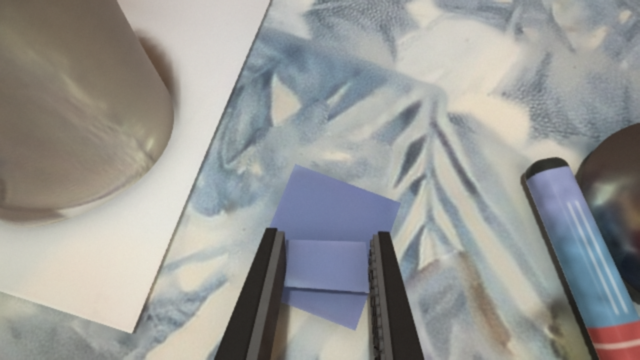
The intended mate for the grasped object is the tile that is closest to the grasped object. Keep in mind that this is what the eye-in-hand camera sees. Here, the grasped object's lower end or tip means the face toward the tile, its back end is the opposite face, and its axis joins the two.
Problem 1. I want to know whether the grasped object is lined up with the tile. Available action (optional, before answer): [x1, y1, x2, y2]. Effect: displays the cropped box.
[150, 50, 460, 360]
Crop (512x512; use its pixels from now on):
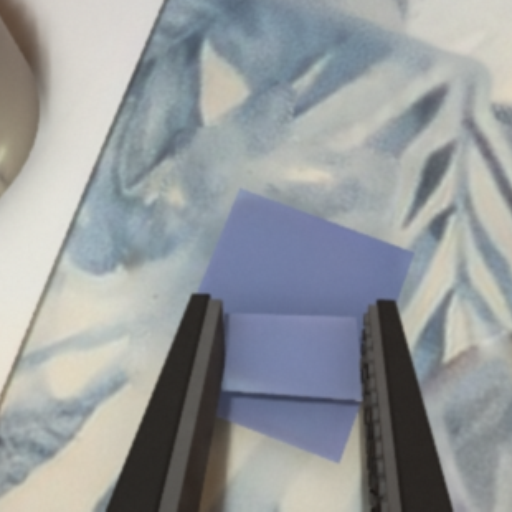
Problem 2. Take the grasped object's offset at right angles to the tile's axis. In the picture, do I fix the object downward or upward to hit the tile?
Fix it upward in the picture.
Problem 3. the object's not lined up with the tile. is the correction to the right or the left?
to the left
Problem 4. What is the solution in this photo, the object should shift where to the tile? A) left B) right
A
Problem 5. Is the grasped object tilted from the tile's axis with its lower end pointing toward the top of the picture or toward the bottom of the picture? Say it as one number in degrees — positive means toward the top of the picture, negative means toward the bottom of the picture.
1
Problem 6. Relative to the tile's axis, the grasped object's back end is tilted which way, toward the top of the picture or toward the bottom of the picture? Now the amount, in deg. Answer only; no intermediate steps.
Down, 1°
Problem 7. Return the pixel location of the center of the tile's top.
[289, 316]
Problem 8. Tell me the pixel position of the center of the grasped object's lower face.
[293, 357]
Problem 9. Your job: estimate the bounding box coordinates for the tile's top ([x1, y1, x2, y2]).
[153, 188, 416, 468]
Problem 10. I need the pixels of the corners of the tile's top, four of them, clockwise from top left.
[239, 188], [416, 245], [348, 468], [153, 392]
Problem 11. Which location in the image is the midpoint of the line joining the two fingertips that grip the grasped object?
[292, 333]
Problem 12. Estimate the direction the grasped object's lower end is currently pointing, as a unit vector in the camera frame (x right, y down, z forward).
[0.04, 0.33, 0.94]
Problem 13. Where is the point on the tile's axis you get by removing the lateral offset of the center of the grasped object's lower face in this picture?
[288, 309]
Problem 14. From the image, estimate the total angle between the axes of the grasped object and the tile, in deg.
1°
